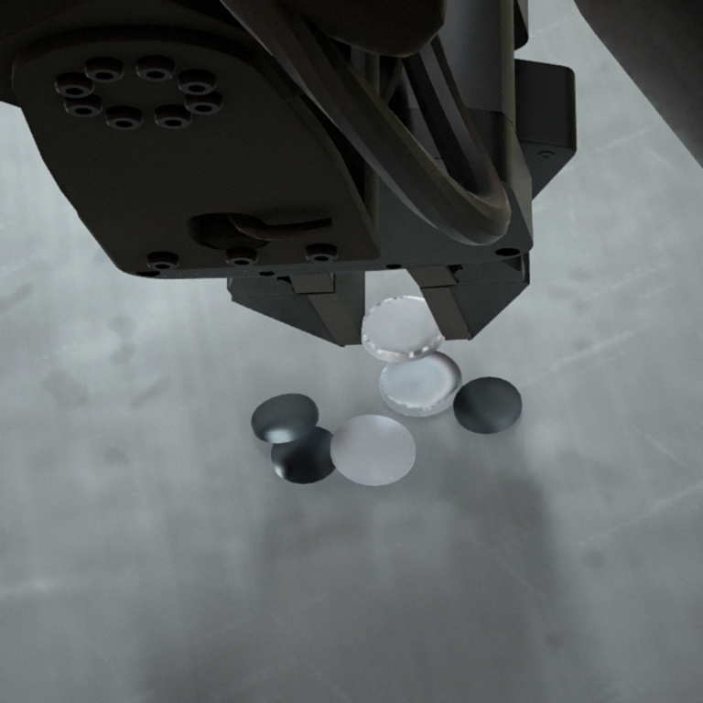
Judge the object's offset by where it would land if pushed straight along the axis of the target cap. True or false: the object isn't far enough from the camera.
True
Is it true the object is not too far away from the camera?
Yes
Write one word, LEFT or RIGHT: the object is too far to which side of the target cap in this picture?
LEFT
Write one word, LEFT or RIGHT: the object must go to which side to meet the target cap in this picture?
RIGHT
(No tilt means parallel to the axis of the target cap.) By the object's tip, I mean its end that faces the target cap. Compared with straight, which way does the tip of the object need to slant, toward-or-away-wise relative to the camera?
Away from the camera
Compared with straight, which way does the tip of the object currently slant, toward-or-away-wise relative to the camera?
Toward the camera
